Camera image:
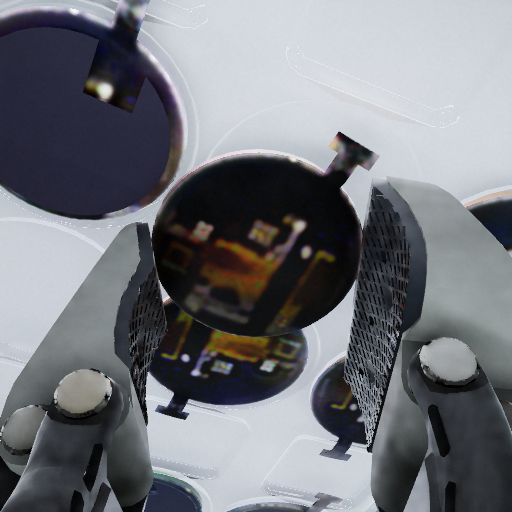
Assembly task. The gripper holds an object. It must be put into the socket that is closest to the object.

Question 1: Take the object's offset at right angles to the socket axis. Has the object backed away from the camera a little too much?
Yes
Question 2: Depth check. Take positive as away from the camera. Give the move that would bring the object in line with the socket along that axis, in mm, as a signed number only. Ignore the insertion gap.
-8
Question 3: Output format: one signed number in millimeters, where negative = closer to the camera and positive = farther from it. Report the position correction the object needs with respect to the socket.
-8
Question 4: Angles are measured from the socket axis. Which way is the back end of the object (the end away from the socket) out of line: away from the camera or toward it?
Toward it
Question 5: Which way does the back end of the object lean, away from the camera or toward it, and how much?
Toward the camera, 8 degrees.
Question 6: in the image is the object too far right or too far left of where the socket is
too far left
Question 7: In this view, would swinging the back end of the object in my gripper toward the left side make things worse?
No
